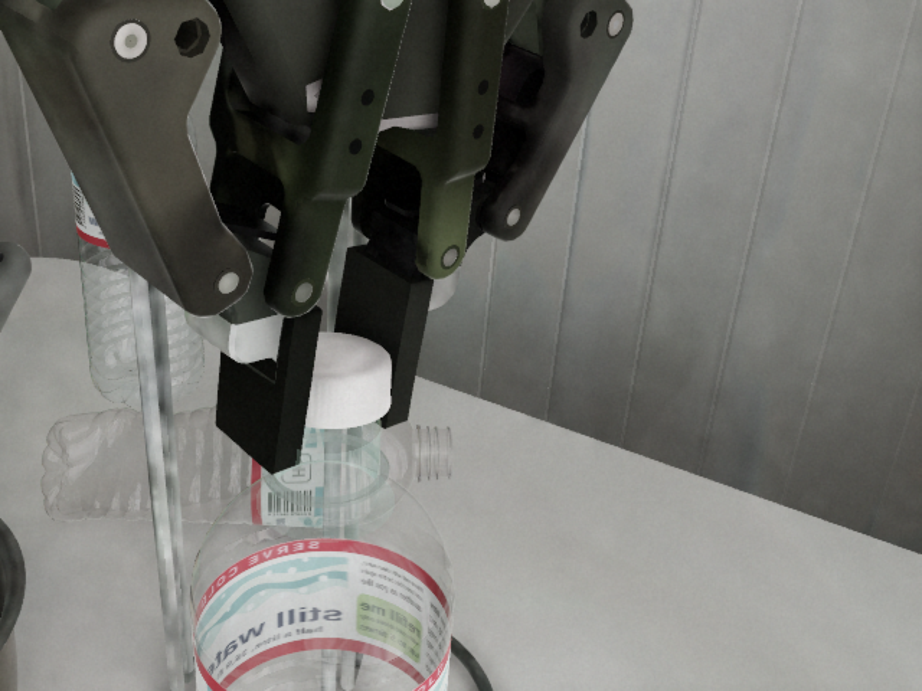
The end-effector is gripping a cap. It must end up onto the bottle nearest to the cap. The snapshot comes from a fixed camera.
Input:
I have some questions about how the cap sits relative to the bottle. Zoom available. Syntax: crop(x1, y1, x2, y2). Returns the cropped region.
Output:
crop(180, 300, 440, 560)
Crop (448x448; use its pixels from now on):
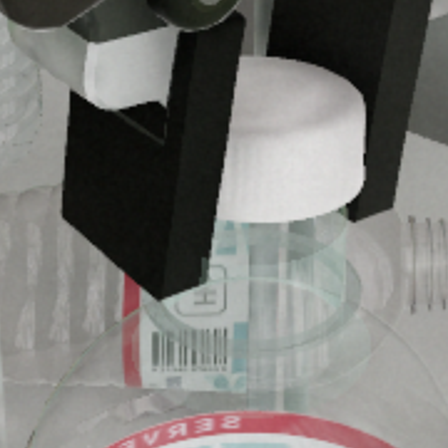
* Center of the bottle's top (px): (252, 285)
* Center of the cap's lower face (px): (256, 173)
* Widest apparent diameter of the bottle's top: 217 px
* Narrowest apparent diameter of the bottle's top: 122 px
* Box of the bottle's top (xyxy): [143, 227, 360, 349]
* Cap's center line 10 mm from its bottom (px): (258, 102)
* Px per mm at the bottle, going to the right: 7.8
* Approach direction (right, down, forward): [-0.08, 0.88, 0.46]
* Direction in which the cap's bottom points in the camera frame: [-0.08, 0.92, 0.38]
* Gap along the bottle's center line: 14.5 mm
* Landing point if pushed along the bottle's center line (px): (254, 267)

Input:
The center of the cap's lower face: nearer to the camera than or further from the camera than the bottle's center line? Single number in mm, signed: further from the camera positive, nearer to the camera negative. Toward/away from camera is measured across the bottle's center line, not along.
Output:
4.1

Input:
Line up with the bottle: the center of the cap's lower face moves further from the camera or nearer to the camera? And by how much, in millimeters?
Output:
4.1 mm nearer

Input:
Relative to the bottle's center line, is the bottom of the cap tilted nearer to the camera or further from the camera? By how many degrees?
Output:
5° nearer

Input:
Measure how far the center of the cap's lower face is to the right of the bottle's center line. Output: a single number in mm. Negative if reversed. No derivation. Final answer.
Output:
0.1
